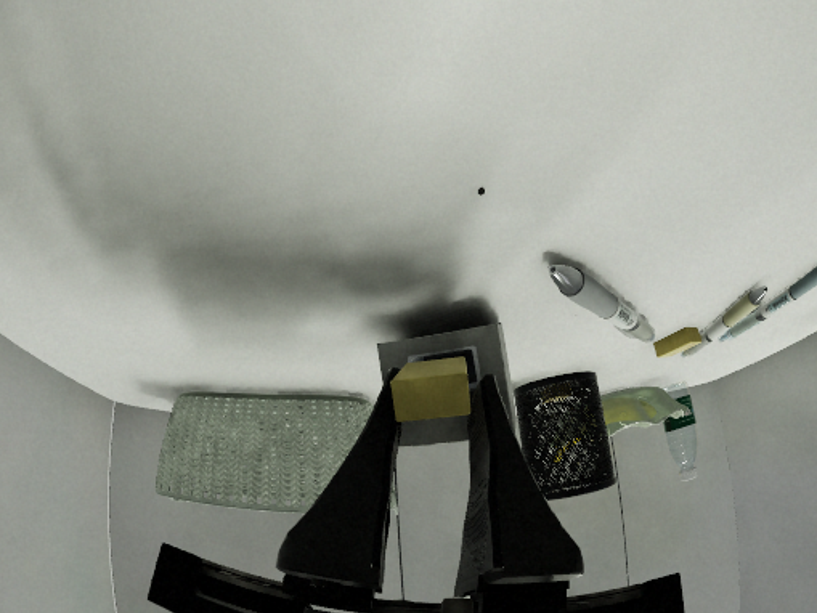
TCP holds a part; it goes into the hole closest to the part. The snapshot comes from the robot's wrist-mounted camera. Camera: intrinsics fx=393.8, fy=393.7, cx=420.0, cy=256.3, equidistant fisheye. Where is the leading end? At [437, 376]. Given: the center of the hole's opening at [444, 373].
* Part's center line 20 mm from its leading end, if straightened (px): [423, 383]
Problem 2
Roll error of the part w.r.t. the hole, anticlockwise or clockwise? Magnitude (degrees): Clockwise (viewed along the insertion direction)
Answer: 3 deg clockwise
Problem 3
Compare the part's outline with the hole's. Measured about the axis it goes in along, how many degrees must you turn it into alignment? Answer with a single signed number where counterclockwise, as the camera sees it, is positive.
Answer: +3 degrees
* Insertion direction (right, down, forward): [0.25, 0.19, 0.95]
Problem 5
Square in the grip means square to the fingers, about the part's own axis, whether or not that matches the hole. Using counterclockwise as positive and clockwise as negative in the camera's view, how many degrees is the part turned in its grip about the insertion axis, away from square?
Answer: +12°
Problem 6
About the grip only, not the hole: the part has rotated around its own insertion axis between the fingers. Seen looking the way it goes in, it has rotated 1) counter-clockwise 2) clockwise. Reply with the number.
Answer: 1
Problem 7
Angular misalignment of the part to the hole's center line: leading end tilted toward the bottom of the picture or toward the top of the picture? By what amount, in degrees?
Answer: 5 deg up
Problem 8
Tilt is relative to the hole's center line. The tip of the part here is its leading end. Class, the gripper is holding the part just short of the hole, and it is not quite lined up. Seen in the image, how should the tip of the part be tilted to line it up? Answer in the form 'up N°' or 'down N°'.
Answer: down 5°
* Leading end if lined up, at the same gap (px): [438, 375]
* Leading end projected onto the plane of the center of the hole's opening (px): [442, 373]
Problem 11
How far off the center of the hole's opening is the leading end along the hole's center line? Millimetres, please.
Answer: Hard to tell from nearly end-on: probably 0 to 13 mm. A look from the side would settle it.
